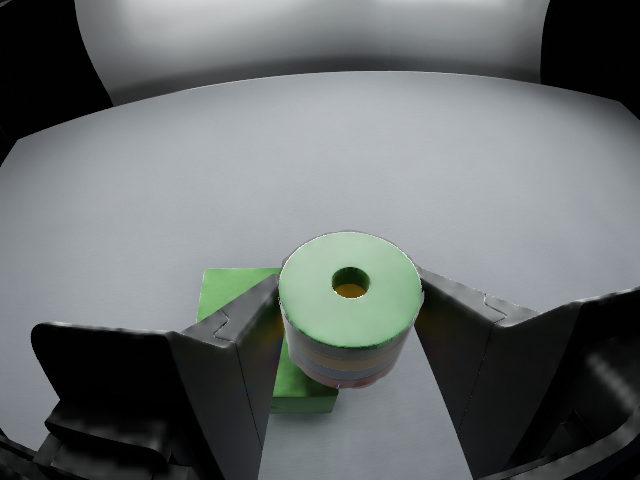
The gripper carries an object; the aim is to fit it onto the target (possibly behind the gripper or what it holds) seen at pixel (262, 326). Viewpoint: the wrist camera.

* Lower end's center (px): (345, 334)
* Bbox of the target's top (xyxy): [186, 264, 340, 393]
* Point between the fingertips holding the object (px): (339, 286)
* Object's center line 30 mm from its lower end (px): (349, 287)
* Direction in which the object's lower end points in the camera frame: [0.02, 0.70, 0.72]
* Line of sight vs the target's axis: 24°
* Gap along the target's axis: 13.9 mm
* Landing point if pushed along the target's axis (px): (342, 346)
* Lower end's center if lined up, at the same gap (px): (256, 312)
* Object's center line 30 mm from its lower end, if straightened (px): (352, 298)
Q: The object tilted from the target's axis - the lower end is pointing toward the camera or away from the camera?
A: Toward
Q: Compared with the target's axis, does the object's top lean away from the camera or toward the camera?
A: Away
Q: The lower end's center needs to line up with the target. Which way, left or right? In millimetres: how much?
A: Left, 32.2 mm
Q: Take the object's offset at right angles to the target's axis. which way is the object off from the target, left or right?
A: right
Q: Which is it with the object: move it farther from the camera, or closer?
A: Move it farther from the camera, 13.0 mm.
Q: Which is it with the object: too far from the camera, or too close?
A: Too close to the camera, 13.0 mm.
